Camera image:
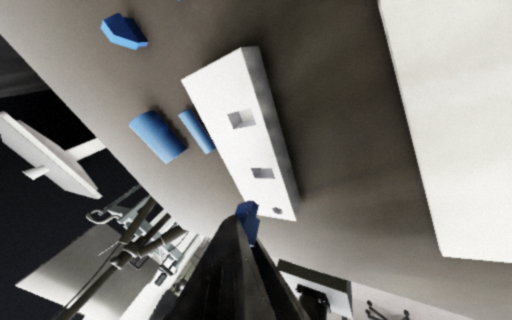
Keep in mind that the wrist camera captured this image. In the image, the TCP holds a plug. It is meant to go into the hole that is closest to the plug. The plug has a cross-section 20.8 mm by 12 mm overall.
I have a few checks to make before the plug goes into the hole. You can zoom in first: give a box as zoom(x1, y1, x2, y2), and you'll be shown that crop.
zoom(210, 150, 310, 250)
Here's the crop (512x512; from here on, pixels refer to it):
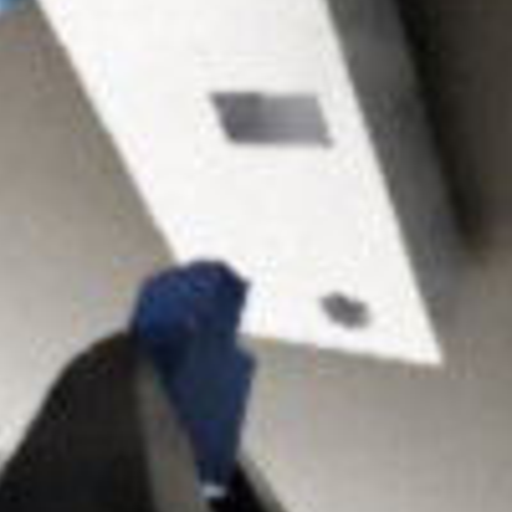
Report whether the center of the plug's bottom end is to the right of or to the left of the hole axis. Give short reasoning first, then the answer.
Leading end at (191, 282), hole at (269, 119)
Gap along the axis ≈ 35.5 mm
Pushed straight in, it lands at (280, 124)
Its miss has a component of 11.5 px right
Scale that way ≈ 5.67 px/mm
Offset = 11.5 / 5.67 = 2.0 mm
=> Right
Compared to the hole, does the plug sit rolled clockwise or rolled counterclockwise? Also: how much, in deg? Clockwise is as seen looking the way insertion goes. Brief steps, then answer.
Across its leading end, its midline runs from (172, 267) to (210, 296)
Matched to the hole, that would run from (180, 266) to (202, 298)
So it's rolled about 21° counterclockwise
=> 21 deg counterclockwise
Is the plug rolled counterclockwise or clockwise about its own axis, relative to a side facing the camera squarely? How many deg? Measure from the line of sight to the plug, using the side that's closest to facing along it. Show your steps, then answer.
Across its leading end, its midline runs from (172, 267) to (210, 296)
Square to the camera, that would run from (165, 274) to (218, 290)
So it's rolled about 36° clockwise
=> 36 deg clockwise
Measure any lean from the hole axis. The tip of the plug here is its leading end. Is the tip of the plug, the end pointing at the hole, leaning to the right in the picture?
No
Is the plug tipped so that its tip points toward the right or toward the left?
Its tip points toward the left.
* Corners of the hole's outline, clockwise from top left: (206, 92), (315, 89), (335, 148), (230, 146)
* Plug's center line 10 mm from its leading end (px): (172, 347)
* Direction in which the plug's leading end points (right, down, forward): [0.22, -0.65, 0.73]
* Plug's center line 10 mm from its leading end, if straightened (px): (158, 341)
